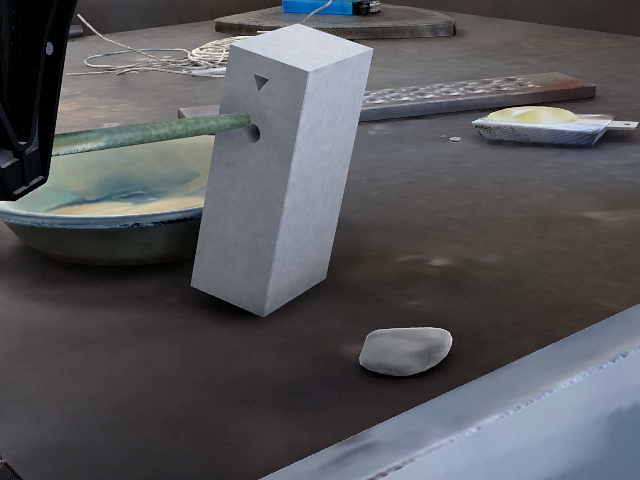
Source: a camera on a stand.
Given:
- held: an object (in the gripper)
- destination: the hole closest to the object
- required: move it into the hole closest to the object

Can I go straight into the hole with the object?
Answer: Not yet. Tilt the object's tail end 7° down in the image and 2° farther from the camera, pivoting on its leading end. Shift the object 0.4 cm down in the image and 0.2 cm farther from the camera. Then push it straight in.
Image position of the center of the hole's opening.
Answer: [251, 133]
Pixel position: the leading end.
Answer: [246, 119]
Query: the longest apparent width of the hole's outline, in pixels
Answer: 21
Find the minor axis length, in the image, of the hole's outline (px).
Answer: 17
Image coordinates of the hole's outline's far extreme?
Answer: [243, 136]
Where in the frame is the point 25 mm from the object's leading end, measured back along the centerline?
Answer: [195, 126]
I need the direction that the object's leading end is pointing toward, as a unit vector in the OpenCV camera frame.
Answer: [0.49, -0.15, 0.86]
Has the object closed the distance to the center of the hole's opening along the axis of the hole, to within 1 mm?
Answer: No
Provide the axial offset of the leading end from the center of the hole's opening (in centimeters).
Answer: 0.3
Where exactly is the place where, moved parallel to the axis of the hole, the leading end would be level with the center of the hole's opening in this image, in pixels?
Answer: [252, 117]
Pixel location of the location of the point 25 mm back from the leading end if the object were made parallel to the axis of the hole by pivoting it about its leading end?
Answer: [197, 138]
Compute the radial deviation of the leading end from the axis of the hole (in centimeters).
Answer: 0.5
